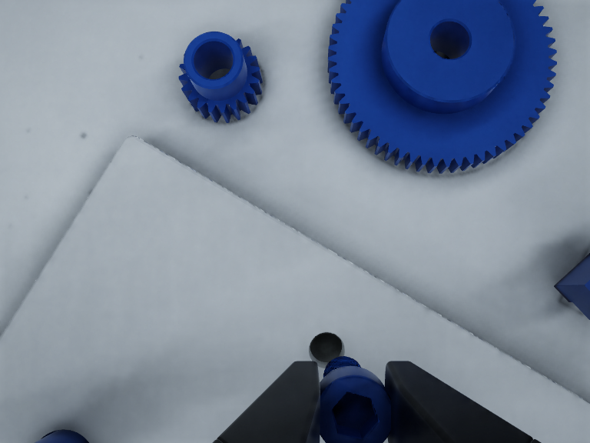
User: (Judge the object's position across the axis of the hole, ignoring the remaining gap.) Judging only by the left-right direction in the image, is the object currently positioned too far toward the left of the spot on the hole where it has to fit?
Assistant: No
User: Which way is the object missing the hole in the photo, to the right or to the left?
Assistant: It's missing it to the right.
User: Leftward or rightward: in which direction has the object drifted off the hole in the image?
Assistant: Rightward
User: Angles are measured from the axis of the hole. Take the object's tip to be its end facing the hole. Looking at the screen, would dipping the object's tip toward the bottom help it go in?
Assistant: Yes
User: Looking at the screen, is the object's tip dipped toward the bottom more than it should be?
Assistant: No
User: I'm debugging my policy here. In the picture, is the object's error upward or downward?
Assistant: Downward
